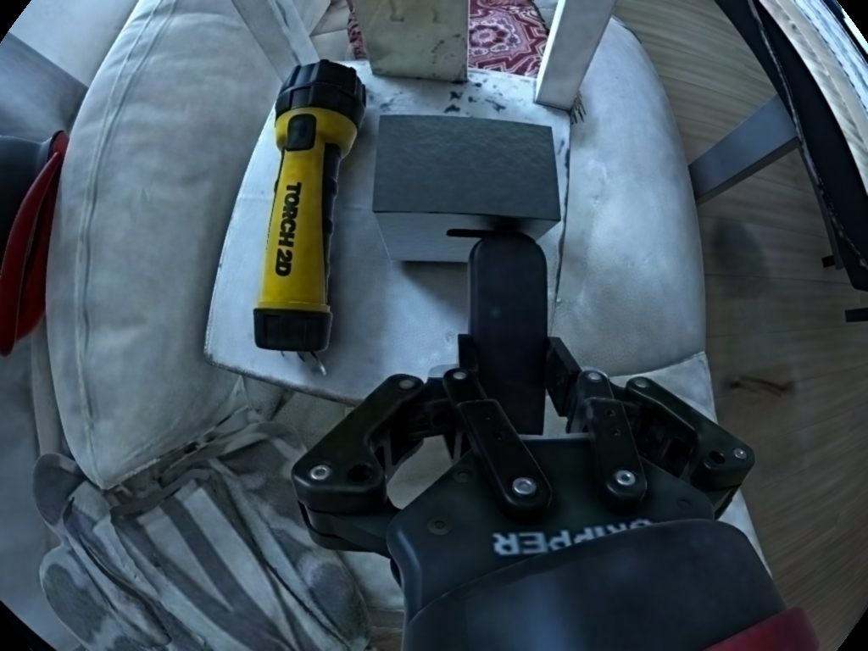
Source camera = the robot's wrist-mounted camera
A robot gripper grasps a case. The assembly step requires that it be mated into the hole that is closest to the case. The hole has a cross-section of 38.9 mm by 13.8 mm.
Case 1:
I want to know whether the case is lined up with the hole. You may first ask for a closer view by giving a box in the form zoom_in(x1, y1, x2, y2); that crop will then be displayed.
zoom_in(330, 170, 660, 500)
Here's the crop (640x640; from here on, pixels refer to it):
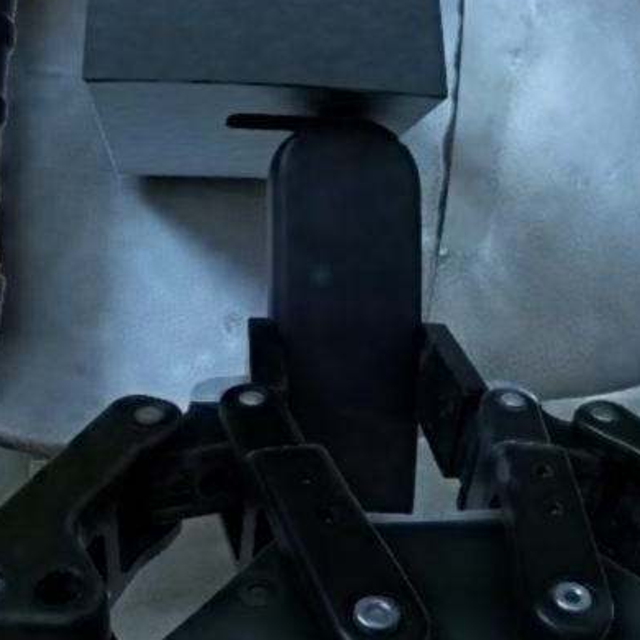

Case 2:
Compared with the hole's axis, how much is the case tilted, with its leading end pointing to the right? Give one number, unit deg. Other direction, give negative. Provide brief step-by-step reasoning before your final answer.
Leading end at (342, 120)
50 mm back along its center line: (344, 321)
If it were straight, that would be at (344, 321)
The difference has a component of 0.6 px to the right
At about 4.09 px/mm, that's 0.6 / 4.09 = 0.1 mm
Its rear end leans asin(0.1 / 50) = 0° that way
=> 0

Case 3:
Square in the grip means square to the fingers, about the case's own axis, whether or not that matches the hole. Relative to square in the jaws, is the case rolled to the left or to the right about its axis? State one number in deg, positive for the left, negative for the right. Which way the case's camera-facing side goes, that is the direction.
-6

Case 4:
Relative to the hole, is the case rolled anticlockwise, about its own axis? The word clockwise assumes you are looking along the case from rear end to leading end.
No

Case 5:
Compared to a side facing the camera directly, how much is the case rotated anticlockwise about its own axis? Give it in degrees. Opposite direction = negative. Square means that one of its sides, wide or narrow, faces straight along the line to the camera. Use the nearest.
-17

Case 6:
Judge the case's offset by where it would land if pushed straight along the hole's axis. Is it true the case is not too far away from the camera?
Yes

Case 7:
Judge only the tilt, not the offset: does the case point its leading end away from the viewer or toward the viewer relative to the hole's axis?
Toward

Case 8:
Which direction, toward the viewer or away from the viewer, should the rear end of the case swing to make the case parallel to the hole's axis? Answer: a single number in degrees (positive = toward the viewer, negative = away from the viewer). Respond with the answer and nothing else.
3

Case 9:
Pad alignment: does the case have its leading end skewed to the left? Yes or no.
Yes
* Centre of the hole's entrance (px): (300, 124)
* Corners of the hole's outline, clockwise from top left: (228, 112), (380, 121), (365, 135), (224, 128)
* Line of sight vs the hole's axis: 73 degrees
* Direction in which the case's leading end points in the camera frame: [0.00, -1.00, -0.02]

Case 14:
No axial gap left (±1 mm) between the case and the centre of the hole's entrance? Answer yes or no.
Yes
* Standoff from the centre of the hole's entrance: 0.7 mm
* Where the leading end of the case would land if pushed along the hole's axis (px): (342, 117)
